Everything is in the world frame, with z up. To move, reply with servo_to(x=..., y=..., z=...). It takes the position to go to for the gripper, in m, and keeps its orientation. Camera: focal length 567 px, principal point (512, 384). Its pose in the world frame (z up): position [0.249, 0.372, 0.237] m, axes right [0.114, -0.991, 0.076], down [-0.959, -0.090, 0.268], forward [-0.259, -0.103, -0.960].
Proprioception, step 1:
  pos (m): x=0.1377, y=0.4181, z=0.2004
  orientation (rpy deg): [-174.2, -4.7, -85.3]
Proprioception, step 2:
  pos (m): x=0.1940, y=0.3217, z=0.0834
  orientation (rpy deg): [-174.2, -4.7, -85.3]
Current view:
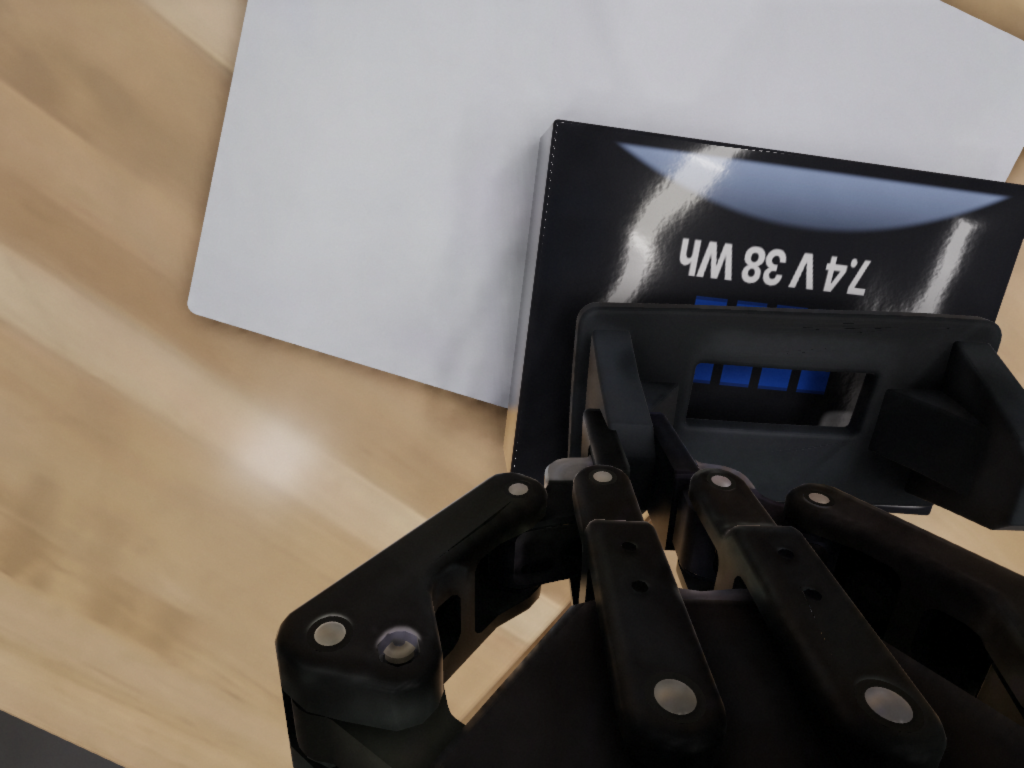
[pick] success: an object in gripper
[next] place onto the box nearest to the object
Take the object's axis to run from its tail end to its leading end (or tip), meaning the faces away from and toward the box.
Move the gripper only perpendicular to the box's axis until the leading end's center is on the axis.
servo_to(x=0.2130, y=0.3192, z=0.0834)
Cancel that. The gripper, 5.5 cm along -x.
servo_to(x=0.1390, y=0.3217, z=0.0834)
